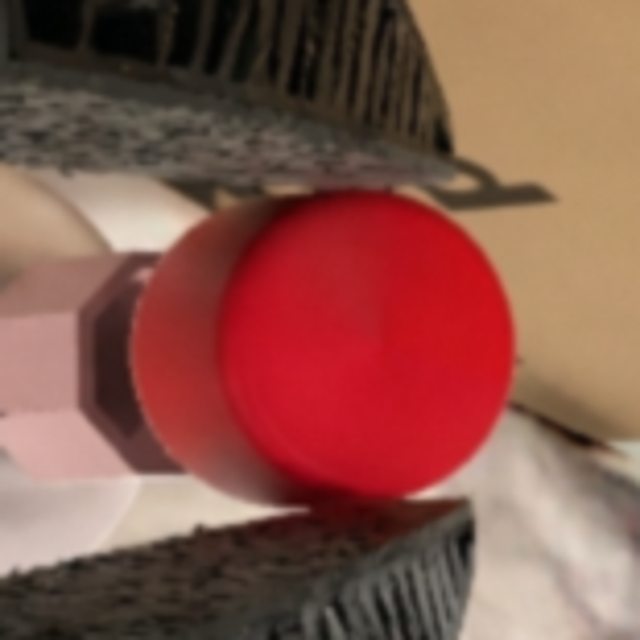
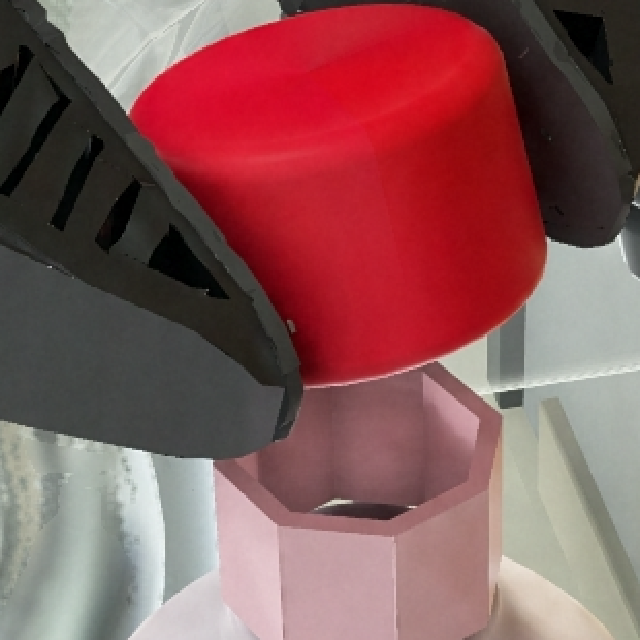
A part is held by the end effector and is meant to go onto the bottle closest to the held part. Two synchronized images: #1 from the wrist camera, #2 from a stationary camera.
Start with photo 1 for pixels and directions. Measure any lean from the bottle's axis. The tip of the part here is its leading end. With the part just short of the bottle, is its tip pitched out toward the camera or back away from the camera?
Back away from the camera
